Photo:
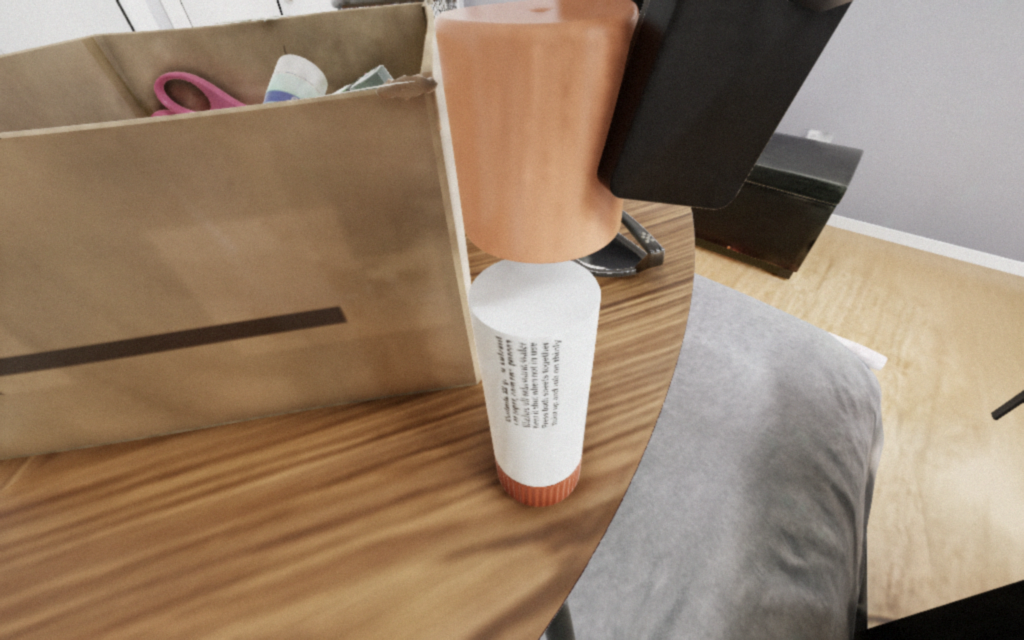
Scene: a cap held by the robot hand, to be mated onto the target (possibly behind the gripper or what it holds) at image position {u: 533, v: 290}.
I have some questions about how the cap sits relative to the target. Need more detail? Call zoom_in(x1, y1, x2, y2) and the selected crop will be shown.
zoom_in(260, 0, 780, 520)
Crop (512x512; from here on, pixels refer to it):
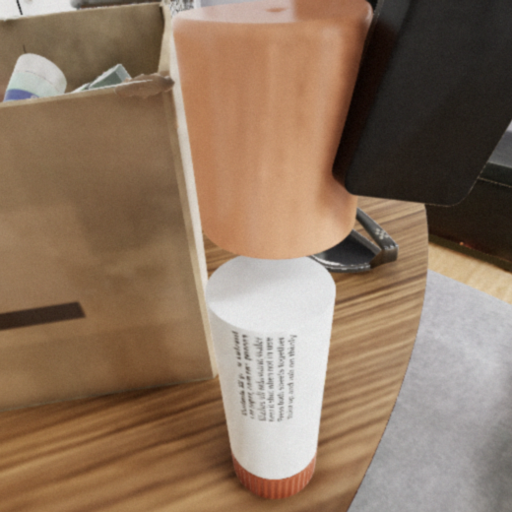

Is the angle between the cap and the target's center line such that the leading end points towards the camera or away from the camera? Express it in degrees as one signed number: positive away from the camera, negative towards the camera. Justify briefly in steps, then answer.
If it were straight, the cap would be seen about 62° from end-on
It's seen about 61° from end-on
Its back end leans 62 - 61 = 1° towards the camera, so its leading end points away from the camera
Final answer: 1

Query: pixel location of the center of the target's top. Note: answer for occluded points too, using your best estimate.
(269, 285)

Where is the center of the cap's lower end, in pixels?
(276, 216)

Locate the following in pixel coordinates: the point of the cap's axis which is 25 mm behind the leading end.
(276, 52)

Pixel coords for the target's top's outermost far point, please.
(269, 249)

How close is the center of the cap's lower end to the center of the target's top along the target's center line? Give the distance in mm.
15.3 mm

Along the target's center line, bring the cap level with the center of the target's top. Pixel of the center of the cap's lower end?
(277, 282)

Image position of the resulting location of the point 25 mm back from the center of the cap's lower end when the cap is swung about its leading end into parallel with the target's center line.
(275, 52)
